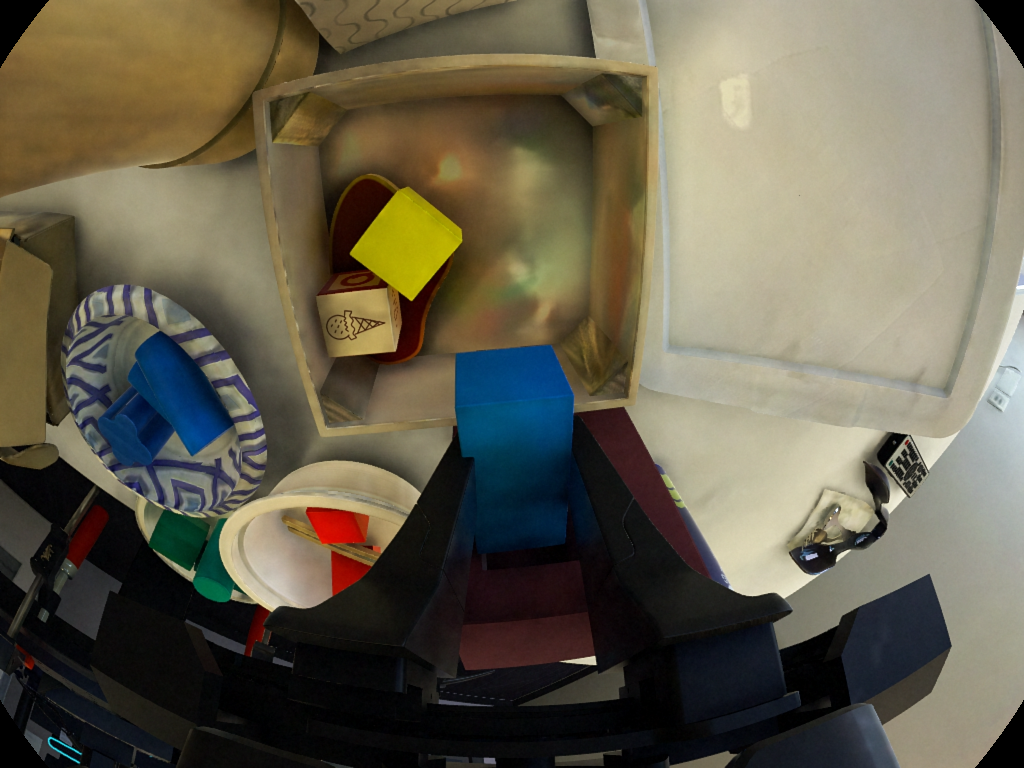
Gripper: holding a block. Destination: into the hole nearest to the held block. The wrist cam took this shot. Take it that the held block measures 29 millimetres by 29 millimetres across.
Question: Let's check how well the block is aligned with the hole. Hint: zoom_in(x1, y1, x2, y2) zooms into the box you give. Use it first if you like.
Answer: zoom_in(370, 270, 690, 590)
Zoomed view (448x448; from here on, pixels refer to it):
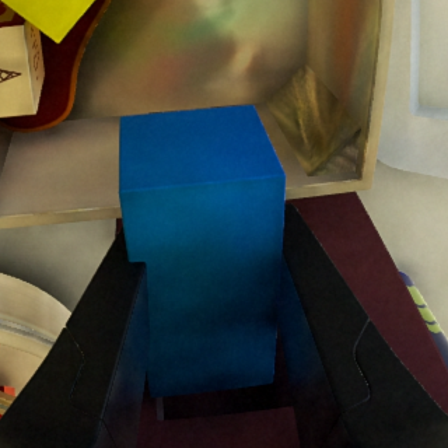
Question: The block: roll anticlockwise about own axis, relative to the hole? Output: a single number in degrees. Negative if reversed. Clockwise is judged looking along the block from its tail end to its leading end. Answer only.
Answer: 1
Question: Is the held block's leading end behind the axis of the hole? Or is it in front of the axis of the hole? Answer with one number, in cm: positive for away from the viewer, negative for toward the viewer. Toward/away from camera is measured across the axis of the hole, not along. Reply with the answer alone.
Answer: 0.2
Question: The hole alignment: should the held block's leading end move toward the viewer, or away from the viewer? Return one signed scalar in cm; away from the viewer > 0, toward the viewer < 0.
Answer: -0.2
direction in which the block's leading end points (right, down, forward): [0.04, 0.86, 0.51]
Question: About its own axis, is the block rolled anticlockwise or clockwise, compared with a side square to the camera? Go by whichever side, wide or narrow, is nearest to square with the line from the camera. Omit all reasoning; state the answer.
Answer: anticlockwise
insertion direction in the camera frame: [0.04, 0.86, 0.51]
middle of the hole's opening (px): (221, 359)
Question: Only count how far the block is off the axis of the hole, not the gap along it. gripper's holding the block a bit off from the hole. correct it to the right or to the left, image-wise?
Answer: to the right
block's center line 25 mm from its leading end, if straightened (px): (201, 274)
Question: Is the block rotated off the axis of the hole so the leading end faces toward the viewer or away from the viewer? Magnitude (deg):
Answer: 0°
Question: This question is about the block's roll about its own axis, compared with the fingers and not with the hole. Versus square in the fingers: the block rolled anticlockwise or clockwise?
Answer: anticlockwise
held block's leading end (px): (205, 347)
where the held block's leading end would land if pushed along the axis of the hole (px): (205, 353)
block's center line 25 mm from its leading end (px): (201, 274)
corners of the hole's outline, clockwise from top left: (152, 317), (275, 305), (301, 404), (157, 420)
